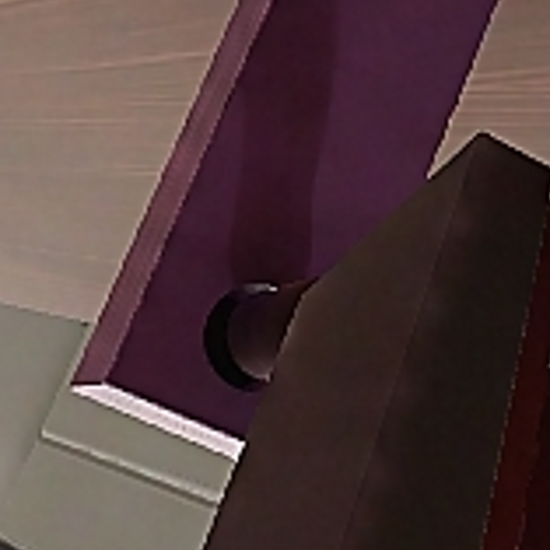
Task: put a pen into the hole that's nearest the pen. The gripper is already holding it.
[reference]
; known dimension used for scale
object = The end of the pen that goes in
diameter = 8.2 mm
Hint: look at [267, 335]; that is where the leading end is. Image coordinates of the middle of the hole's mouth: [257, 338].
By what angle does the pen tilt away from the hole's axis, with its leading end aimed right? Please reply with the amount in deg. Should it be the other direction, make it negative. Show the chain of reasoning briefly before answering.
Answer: Leading end at [267, 335]
10 mm back along its center line: [301, 330]
If it were straight, that would be at [290, 330]
The difference has a component of 11.1 px right
At about 11.37 px/mm, that's 11.1 / 11.37 = 1.0 mm
Its tail end leans asin(1.0 / 10) = 6° that way, so its leading end points left
Final answer: -6
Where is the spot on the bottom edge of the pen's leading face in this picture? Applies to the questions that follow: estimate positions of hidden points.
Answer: [267, 380]
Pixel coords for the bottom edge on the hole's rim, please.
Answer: [256, 393]
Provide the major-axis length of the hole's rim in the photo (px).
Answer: 109
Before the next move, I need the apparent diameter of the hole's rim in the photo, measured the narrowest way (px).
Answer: 106
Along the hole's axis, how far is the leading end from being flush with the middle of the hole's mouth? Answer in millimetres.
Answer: Hard to tell from nearly end-on: about 0 to 10 mm. A look from the side would settle it.
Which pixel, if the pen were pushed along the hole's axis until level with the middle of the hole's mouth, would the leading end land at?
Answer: [260, 336]
